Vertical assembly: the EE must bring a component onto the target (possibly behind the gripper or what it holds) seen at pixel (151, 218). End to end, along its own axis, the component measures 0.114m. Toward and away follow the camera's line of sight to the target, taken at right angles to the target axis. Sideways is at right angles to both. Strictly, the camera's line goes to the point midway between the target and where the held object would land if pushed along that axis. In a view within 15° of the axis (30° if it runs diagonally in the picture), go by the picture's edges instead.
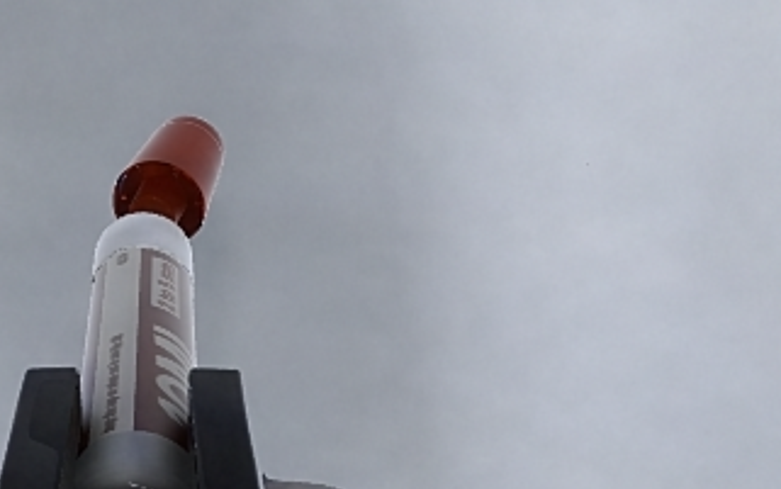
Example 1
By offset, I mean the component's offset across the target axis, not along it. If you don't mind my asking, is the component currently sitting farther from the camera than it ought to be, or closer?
farther

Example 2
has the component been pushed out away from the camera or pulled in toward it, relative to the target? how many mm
pushed out away from the camera, 2 mm

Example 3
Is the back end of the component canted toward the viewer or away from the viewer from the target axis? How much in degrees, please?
17 degrees toward

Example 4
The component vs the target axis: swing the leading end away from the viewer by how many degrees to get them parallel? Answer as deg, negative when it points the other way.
-17

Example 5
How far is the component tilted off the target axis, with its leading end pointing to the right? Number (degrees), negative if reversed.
-9

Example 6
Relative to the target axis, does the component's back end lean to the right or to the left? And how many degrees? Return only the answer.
9 degrees right
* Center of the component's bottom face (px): (143, 257)
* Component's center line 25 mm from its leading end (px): (141, 313)
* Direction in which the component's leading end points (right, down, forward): [0.02, -0.41, 0.91]
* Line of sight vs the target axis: 35 degrees
